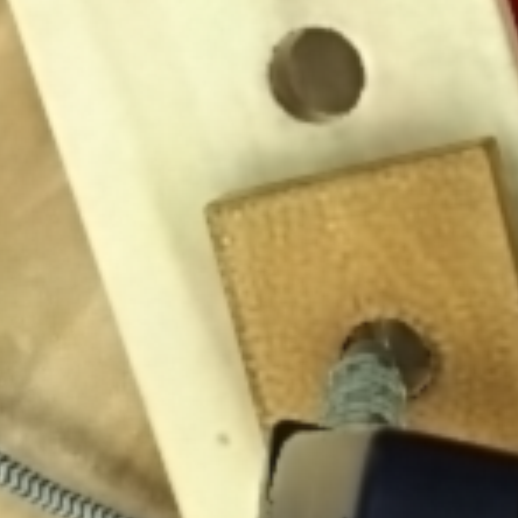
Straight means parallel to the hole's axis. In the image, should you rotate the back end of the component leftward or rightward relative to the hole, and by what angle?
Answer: Leftward, 9.4°
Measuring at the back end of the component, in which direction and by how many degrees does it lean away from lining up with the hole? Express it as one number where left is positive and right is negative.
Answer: -9.4°
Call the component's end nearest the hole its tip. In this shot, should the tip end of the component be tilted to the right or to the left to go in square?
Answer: It should be tilted to the right.
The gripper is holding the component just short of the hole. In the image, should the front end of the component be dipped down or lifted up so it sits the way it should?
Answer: down
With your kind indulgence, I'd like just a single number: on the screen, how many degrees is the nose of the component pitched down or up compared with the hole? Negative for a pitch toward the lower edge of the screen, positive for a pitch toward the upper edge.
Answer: +13.0°
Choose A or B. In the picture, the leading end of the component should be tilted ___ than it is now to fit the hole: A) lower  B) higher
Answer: A
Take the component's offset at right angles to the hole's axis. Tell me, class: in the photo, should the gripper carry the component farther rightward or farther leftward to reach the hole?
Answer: It should carry it farther rightward.
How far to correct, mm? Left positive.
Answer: -1.9 mm
